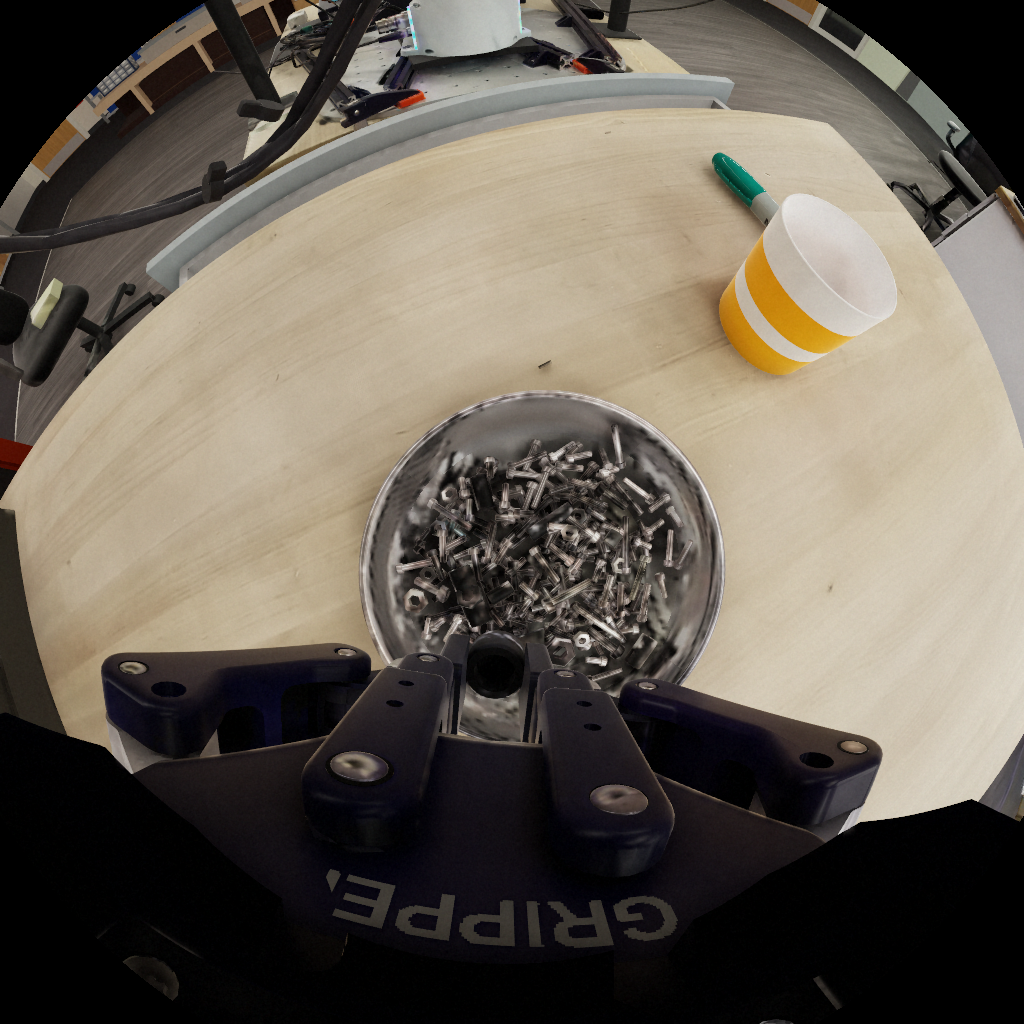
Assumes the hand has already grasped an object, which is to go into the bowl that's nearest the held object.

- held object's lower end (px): (497, 656)
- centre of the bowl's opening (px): (547, 575)
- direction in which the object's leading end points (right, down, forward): [0.02, 0.02, 1.00]
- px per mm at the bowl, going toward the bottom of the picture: 2.7
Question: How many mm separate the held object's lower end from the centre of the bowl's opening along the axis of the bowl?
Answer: Can't tell exactly from nearly end-on: about 0 to 10 mm. A side view would settle it.
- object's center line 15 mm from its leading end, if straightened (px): (494, 669)
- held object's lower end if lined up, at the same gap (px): (548, 577)
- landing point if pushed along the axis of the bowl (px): (498, 652)
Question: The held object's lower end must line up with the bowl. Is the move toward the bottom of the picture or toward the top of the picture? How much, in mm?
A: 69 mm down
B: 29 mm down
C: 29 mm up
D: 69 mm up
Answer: C
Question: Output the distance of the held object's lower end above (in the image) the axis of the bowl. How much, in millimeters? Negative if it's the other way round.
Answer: -29
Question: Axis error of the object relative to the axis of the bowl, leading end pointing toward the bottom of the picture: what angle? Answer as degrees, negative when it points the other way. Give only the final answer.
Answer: -4
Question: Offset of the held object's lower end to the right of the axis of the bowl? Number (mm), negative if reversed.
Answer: -18
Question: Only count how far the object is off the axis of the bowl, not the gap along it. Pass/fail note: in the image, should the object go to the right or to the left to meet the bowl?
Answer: To the right
